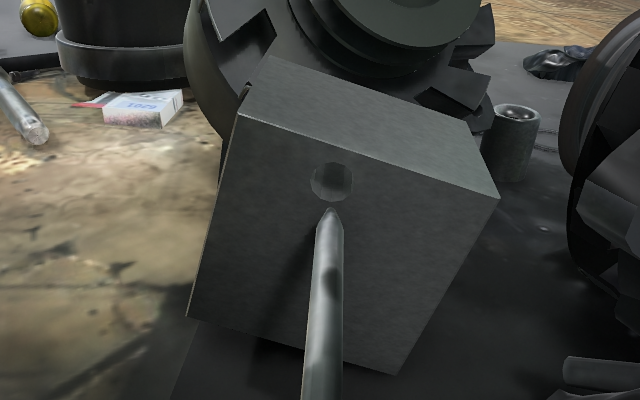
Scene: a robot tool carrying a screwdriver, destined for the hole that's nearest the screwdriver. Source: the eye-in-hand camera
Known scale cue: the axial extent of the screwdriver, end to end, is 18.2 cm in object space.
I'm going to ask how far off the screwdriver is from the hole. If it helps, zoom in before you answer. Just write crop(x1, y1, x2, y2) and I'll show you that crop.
crop(210, 90, 400, 280)
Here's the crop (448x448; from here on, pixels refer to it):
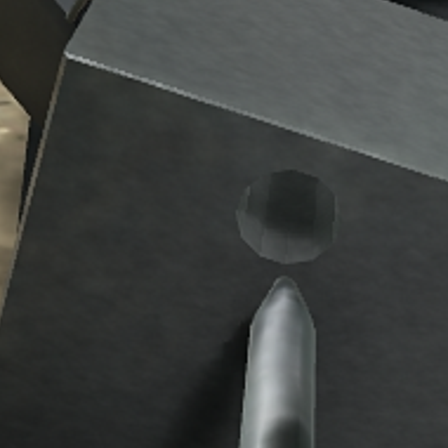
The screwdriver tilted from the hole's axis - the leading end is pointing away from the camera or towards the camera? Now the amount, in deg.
1° away
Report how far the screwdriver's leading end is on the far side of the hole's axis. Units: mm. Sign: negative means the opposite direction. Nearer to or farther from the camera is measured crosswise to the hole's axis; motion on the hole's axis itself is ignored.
4.8
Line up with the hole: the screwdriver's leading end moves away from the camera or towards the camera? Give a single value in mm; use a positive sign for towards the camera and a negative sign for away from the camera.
4.8
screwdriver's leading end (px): (284, 284)
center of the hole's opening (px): (288, 217)
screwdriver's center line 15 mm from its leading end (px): (281, 365)
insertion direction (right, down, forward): [0.07, -0.50, 0.86]
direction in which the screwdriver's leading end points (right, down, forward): [0.04, -0.49, 0.87]
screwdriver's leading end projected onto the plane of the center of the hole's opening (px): (287, 257)
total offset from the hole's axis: 4.8 mm
